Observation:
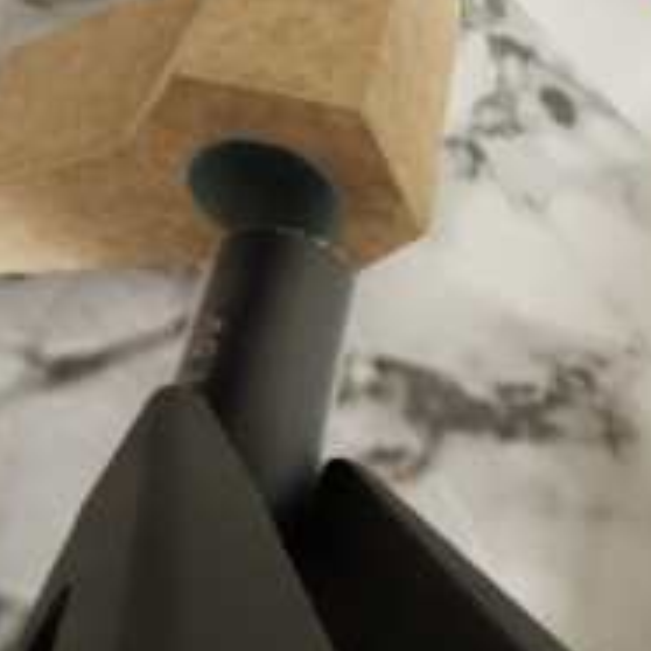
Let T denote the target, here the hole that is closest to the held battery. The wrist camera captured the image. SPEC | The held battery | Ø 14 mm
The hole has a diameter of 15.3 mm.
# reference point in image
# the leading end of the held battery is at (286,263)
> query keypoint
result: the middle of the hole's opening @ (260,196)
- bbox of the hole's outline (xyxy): [187, 140, 337, 245]
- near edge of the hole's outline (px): (274,145)
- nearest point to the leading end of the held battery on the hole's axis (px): (244,239)
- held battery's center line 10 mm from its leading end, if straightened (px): (258,353)
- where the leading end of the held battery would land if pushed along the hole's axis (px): (300,218)
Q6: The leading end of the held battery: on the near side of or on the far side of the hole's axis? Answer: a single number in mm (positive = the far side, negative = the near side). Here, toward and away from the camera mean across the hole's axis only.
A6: +1.4
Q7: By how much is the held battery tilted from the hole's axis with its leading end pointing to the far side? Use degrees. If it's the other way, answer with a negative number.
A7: -8
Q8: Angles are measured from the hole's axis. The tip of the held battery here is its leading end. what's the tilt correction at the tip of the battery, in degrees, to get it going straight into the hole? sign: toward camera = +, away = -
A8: -8°
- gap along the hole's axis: 5.6 mm
